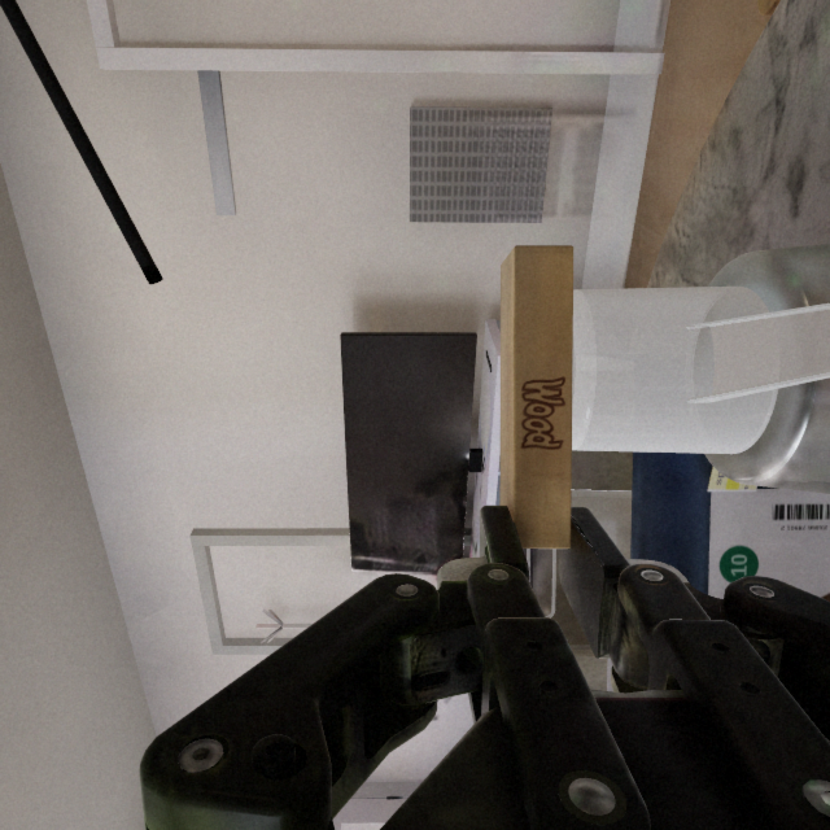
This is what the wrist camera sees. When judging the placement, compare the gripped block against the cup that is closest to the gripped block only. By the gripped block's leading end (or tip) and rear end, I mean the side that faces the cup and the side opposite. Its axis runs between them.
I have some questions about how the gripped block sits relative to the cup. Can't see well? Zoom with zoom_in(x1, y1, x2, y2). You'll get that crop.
zoom_in(280, 150, 780, 650)
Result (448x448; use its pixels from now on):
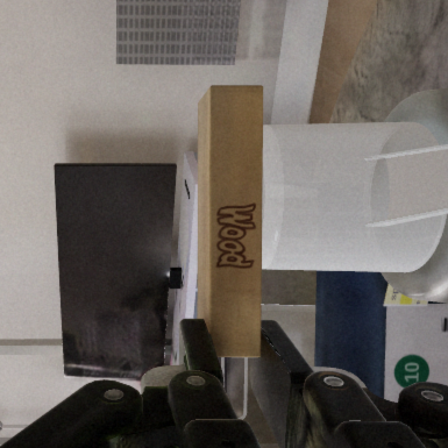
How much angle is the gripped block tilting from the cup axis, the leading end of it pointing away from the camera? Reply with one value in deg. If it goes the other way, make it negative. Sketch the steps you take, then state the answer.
If it were straight, the gripped block would be seen about 76° from end-on
It's seen about 77° from end-on
Its rear end leans 77 - 76 = 1° away from the camera, so its leading end points towards the camera
Answer: -1
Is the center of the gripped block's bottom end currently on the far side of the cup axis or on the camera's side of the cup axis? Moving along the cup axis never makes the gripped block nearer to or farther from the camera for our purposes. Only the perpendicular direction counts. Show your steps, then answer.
Leading end at (251, 221), cup at (249, 197)
Gap along the axis ≈ 1.4 mm
Pushed straight on, it lands at (256, 221)
Its miss has a component of 7.9 px towards the camera
Scale that way ≈ 0.83 px/mm
Offset = 7.9 / 0.83 = 9.5 mm
Answer: camera's side
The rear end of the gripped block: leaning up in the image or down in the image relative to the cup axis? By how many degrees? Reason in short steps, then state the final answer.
Leading end at (251, 221)
10 mm back along its center line: (217, 222)
If it were straight, that would be at (218, 221)
The difference has a component of 0.3 px down in the image
At about 3.4 px/mm, that's 0.3 / 3.4 = 0.1 mm
Its rear end leans asin(0.1 / 10) = 1° that way, so its leading end points up in the image
Answer: 1 degree down
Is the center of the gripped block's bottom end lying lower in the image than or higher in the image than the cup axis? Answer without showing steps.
lower
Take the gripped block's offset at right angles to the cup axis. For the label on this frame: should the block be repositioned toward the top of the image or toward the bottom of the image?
Top
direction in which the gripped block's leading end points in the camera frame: [1.00, -0.01, 0.00]
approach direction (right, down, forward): [1.00, 0.00, 0.01]
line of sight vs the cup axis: 76 degrees
